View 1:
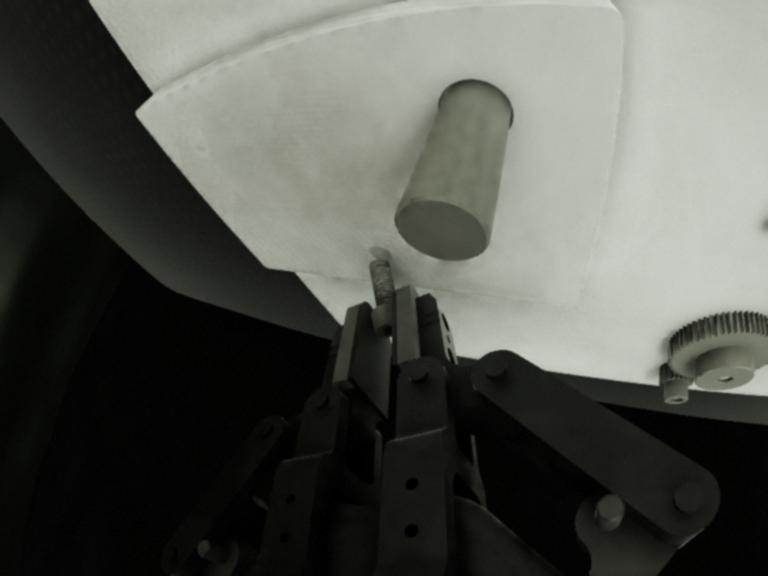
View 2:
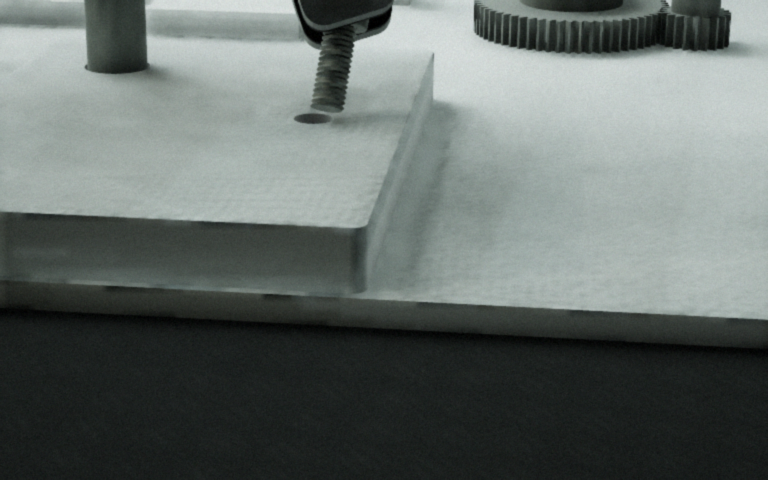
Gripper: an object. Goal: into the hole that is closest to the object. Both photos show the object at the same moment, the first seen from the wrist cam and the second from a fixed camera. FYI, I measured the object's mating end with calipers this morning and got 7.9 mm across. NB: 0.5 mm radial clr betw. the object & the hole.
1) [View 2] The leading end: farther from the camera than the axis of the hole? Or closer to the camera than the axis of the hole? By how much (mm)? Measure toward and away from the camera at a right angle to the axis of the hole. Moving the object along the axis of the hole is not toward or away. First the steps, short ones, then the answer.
View 2: leading end at (327,108), hole at (313,118)
View 1: leading end at (379,264), hole at (380,254)
Let g be the gap along the axis, d the offset away from view 2's camera, and s the offset to the right in view 2
s ≈ 3.2 mm
In view 2 it looks 2.2 mm out along the axis: 0.96 g + 0.27 d = 2.2
In view 1 it looks 1.0 mm across the axis (right is positive): 0.78 d + 0.63 s = 1.0
Solving: g = 2.7 mm, d = -1.3 mm
Final answer: closer, 1.3 mm
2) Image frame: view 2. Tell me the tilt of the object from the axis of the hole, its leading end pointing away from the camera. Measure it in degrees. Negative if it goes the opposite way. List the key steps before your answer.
If it were straight, the object would be seen about 75° from end-on
It's seen about 101° from end-on
Its back end leans 101 - 75 = 26° farther from the camera, so its leading end points closer to the camera
Final answer: -26
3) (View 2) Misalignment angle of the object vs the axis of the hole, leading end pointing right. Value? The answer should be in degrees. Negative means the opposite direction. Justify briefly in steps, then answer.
Leading end at (327,108)
10 mm back along its center line: (334,67)
If it were straight, that would be at (326,66)
The difference has a component of 7.2 px right
At about 4.3 px/mm, that's 7.2 / 4.3 = 1.7 mm
Its back end leans asin(1.7 / 10) = 10° that way, so its leading end points left
Final answer: -10
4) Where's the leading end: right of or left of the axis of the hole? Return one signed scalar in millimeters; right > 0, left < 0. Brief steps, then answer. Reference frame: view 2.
Leading end at (327,108), hole at (313,118)
Gap along the axis ≈ 2.6 mm
Pushed straight in, it lands at (327,119)
Its miss has a component of 13.5 px right
Scale that way ≈ 4.28 px/mm
Offset = 13.5 / 4.28 = 3.2 mm
Final answer: 3.2
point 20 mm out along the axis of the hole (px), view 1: (362,299)
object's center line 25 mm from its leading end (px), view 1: (390,323)
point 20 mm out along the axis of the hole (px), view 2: (313,34)
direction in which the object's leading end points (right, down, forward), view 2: [-0.16, 0.98, -0.13]
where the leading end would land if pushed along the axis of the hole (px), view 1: (381,259)
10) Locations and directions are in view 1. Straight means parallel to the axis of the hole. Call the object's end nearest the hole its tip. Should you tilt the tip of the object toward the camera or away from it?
toward
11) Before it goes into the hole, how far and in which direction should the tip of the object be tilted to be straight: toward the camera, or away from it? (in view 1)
10° toward the camera
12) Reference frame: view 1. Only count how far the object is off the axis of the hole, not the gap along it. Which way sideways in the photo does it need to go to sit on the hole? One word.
left
